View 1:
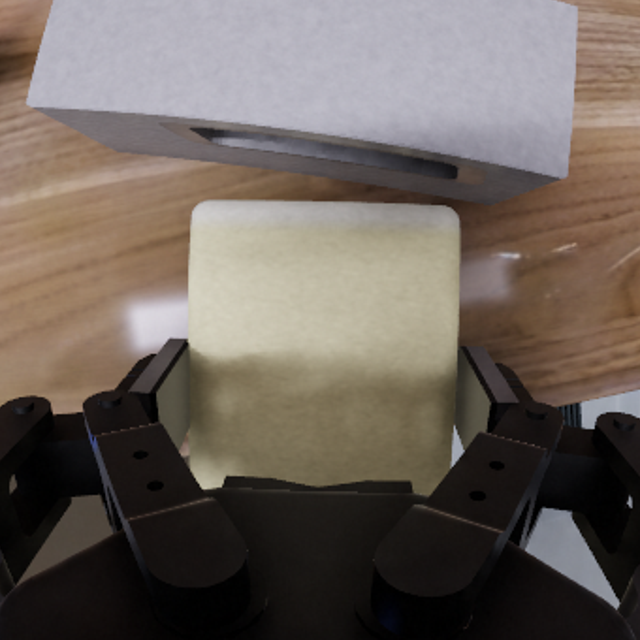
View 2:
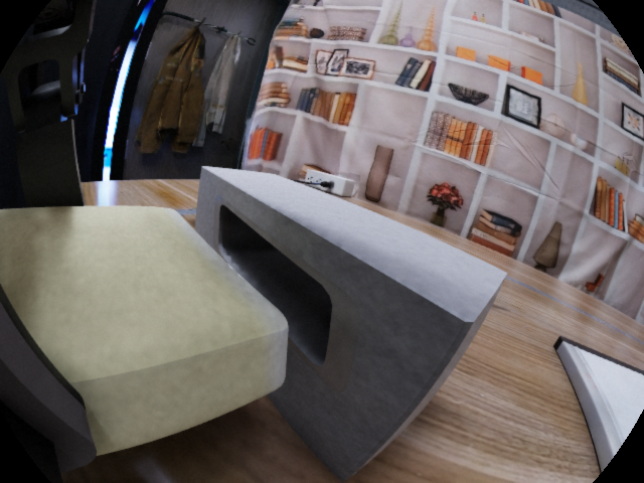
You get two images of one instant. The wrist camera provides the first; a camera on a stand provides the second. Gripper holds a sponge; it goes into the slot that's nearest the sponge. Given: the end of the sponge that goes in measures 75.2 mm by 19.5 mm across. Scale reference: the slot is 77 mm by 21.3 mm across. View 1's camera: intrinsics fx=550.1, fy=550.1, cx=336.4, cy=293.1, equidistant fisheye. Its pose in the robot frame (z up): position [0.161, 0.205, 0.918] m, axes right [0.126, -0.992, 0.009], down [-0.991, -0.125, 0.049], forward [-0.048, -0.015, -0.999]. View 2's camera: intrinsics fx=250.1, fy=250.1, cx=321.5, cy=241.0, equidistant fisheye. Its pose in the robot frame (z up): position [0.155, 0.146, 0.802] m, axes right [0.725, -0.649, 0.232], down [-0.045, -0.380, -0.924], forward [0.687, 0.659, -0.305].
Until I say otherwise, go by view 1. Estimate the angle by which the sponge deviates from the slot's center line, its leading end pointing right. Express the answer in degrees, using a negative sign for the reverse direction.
-7
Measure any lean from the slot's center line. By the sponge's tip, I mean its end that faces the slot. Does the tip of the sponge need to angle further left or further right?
Further right
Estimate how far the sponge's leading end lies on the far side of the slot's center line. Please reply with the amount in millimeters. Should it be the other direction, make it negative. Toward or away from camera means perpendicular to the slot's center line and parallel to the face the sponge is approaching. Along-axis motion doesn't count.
-1
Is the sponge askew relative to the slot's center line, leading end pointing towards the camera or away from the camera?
away
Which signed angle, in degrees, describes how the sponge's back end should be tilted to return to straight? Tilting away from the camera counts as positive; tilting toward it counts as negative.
+4°
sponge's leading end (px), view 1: [331, 204]
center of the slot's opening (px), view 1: [328, 151]
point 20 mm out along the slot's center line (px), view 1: [317, 221]
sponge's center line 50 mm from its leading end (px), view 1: [326, 385]
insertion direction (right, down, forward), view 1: [0.15, -0.99, -0.05]
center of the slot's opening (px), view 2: [253, 264]
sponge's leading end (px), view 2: [214, 271]
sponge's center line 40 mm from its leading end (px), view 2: [72, 282]
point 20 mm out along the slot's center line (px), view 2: [194, 269]
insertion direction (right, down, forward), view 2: [0.74, -0.03, 0.67]
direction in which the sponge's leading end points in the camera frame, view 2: [0.64, -0.02, 0.77]
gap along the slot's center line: 15 mm
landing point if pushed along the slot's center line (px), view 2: [258, 267]
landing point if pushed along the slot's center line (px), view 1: [339, 153]
